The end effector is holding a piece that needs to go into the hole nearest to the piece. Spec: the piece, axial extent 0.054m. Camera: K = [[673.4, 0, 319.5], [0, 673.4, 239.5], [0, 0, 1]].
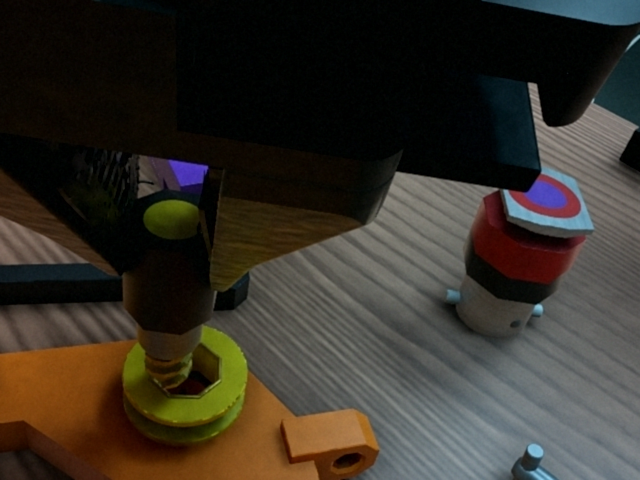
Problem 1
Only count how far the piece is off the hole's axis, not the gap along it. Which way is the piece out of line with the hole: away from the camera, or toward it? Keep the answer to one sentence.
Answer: It is out of line toward the camera.
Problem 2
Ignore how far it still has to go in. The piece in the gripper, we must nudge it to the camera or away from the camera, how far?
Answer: Away from the camera, 4 mm.
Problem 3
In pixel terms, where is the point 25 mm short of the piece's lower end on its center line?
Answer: (170, 308)
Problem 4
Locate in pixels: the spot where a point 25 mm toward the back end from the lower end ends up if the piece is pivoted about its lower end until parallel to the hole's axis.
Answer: (169, 308)
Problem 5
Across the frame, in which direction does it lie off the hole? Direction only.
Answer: left
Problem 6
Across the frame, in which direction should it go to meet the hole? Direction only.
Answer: right
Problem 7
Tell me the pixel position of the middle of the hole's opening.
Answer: (186, 368)
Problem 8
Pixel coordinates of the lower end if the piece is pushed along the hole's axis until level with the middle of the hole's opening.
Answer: (167, 381)
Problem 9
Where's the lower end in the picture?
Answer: (167, 372)
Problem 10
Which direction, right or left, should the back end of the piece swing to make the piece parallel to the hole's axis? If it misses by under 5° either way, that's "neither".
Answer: neither
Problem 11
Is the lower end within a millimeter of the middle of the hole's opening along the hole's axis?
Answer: No
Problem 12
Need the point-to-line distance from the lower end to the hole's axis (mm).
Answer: 7 mm
